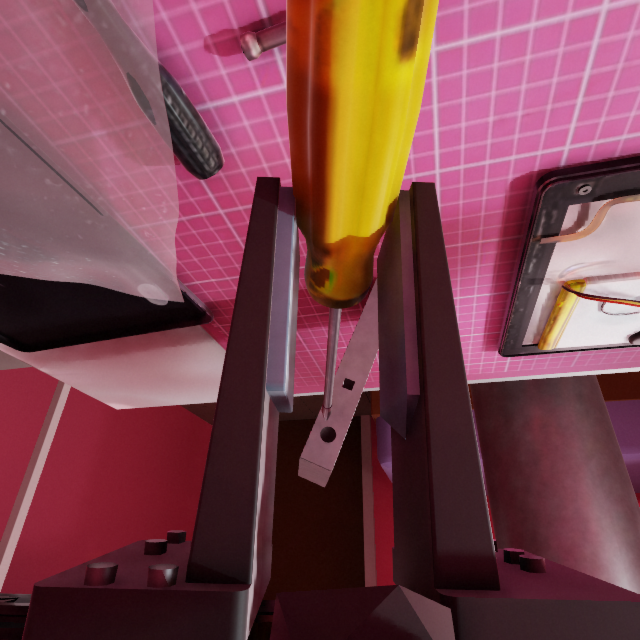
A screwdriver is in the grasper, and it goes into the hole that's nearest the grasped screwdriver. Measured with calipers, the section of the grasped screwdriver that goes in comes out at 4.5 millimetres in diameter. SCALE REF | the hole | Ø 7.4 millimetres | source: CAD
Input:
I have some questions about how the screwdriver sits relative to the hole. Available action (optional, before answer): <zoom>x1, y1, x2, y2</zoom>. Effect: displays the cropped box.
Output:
<zoom>270, 380, 370, 480</zoom>
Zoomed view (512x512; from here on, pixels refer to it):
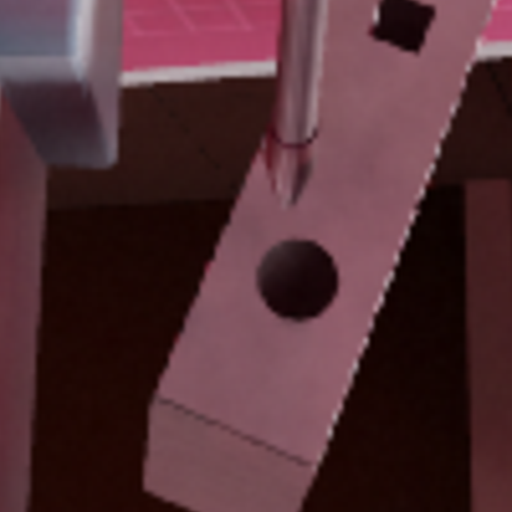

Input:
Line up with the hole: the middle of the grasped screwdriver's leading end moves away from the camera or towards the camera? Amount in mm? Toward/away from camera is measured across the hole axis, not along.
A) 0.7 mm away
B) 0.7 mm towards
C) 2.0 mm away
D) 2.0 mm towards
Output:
D

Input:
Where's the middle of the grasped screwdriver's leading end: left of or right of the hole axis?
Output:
Left

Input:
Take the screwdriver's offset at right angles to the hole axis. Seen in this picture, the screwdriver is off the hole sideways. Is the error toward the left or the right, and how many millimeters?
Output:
Toward the left, 2.7 mm

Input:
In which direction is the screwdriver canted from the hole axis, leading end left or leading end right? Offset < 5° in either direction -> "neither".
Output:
neither

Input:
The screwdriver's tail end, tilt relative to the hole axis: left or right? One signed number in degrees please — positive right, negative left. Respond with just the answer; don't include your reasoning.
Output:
-3
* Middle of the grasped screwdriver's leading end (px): (287, 196)
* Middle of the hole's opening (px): (297, 279)
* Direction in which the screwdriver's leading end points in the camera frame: [-0.01, 0.54, 0.84]
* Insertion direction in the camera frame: [-0.06, 0.51, 0.86]
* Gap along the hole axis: 15.7 mm
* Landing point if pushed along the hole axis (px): (274, 250)
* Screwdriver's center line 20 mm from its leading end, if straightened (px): (307, 116)
